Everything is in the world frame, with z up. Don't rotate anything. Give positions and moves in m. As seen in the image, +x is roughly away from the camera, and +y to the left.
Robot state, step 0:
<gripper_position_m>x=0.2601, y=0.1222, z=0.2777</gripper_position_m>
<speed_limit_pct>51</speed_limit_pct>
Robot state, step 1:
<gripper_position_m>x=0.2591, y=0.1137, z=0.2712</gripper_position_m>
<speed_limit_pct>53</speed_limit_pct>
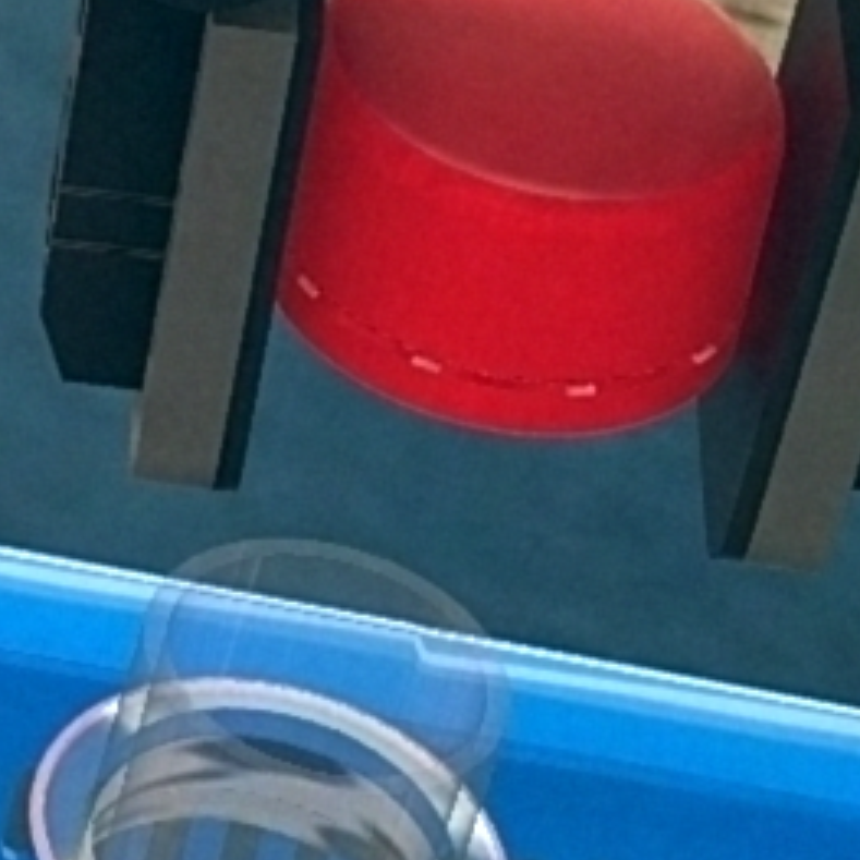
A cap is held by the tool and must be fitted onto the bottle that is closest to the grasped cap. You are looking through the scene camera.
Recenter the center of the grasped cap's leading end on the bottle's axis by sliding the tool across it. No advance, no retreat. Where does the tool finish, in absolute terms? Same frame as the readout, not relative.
x=0.2570, y=0.1171, z=0.2712

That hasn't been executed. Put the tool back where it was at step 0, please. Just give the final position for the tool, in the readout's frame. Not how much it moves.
x=0.2601, y=0.1222, z=0.2777

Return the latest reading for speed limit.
53%
